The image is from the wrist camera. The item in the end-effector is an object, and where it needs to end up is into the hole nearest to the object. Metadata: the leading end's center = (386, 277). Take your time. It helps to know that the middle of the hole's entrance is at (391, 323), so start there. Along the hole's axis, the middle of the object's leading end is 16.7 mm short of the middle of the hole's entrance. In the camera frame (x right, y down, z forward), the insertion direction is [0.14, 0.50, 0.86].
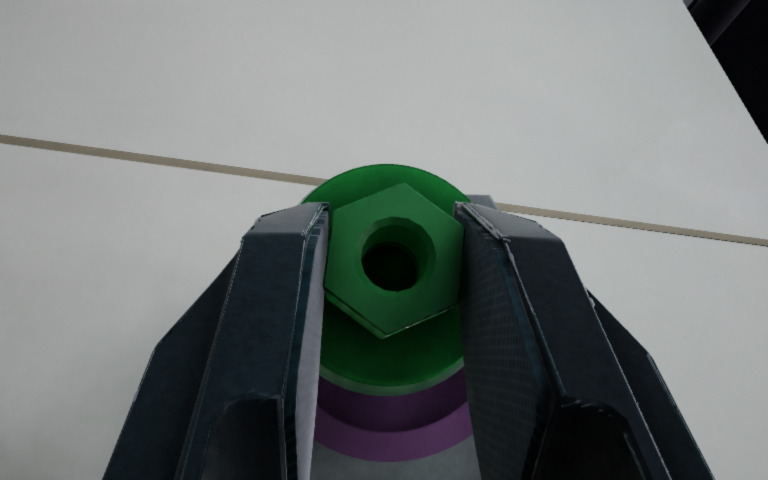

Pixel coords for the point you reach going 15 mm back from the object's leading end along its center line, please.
(392, 264)

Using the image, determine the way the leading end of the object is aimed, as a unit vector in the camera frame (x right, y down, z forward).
[-0.06, 0.19, 0.98]

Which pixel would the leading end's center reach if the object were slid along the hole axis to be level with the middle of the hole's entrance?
(397, 313)

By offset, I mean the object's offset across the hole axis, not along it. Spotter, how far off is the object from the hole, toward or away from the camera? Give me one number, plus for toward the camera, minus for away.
-1.6 mm

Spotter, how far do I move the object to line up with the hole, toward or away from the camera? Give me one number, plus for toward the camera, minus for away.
+1.6 mm

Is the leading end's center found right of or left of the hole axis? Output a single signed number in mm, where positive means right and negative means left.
1.8

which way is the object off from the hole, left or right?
right

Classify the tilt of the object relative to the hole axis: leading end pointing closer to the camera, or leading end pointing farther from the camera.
farther

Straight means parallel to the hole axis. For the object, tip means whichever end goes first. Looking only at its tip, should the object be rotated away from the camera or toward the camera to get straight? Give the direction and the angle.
Toward the camera, 21.5°

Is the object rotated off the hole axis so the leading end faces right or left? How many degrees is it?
5.3° left

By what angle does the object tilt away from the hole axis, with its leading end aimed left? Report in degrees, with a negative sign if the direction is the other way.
5.3
